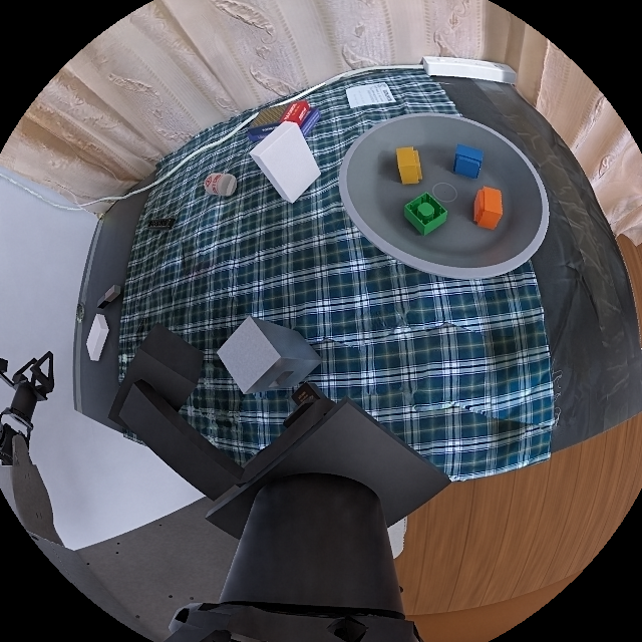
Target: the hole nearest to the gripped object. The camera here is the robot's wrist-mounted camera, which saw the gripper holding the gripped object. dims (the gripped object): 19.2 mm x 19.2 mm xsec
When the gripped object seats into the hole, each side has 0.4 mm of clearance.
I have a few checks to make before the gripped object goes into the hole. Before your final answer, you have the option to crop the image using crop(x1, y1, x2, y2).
crop(230, 330, 340, 440)
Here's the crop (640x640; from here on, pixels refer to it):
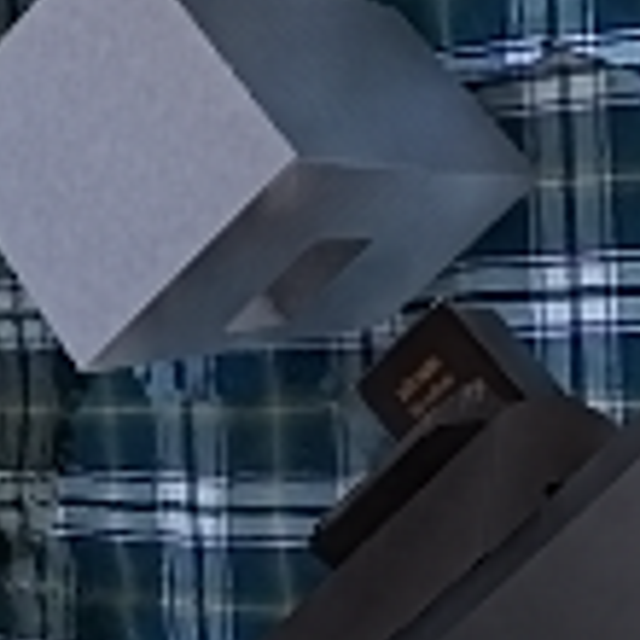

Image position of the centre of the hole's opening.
[299, 285]

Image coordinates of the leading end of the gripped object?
[420, 342]

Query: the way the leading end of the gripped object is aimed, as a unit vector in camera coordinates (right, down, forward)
[-0.62, -0.63, 0.47]

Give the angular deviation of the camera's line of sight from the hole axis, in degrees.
75

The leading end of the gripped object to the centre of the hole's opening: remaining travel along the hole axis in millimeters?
16 mm

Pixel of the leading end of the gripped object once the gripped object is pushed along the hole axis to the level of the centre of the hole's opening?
[350, 256]

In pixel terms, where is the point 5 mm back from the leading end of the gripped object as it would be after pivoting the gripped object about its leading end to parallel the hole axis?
[442, 369]

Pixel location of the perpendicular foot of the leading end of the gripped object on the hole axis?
[369, 374]

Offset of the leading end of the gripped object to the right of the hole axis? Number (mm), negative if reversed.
8

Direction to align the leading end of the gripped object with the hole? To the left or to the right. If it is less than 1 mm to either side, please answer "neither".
left

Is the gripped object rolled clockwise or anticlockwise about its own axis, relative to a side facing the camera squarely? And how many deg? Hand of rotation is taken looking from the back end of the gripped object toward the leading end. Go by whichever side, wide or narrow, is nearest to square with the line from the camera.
20 degrees anticlockwise

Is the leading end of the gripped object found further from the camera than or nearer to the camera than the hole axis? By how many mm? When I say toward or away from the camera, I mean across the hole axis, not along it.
Unclear from this view: probably between 1 mm further and 15 mm further. A closer look or another angle would help.

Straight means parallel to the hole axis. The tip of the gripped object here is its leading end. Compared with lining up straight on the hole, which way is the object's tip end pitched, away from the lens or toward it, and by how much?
Away from the lens, 9°
